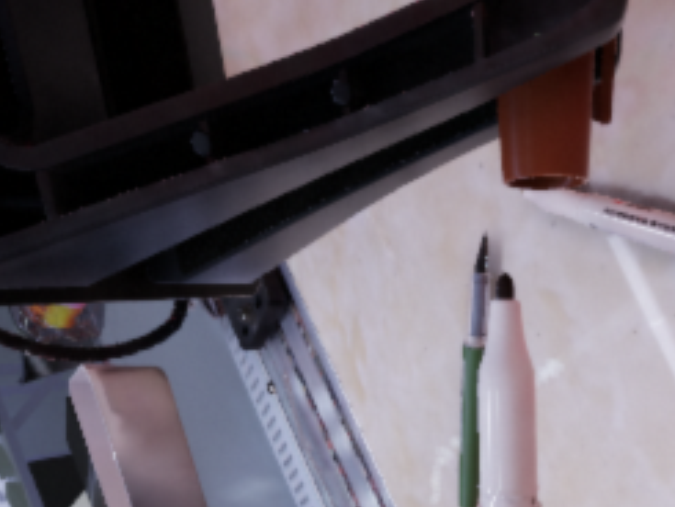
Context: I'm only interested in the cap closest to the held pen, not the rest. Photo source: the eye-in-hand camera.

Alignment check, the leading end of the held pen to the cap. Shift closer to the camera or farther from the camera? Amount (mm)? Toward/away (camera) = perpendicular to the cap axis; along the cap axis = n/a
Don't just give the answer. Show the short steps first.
Leading end at (504, 272), cap at (545, 183)
Gap along the axis ≈ 10.3 mm
Pushed straight in, it lands at (501, 186)
Its miss has a component of 2.0 px farther from the camera
Scale that way ≈ 1.36 px/mm
Offset = 2.0 / 1.36 = 1.5 mm
So: 1.5 mm closer

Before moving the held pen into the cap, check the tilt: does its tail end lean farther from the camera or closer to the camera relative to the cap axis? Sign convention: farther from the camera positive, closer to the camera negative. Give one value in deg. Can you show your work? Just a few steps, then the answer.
Leading end at (504, 272)
30 mm back along its center line: (509, 486)
If it were straight, that would be at (512, 485)
The difference has a component of 2.0 px closer to the camera
At about 2.26 px/mm, that's 2.0 / 2.26 = 0.9 mm
Its tail end leans asin(0.9 / 30) = 2° that way, so its leading end points farther from the camera
So: -2

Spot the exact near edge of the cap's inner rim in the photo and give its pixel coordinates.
(547, 176)

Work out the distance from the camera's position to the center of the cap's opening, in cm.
7.9 cm

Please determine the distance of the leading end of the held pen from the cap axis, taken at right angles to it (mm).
5.7
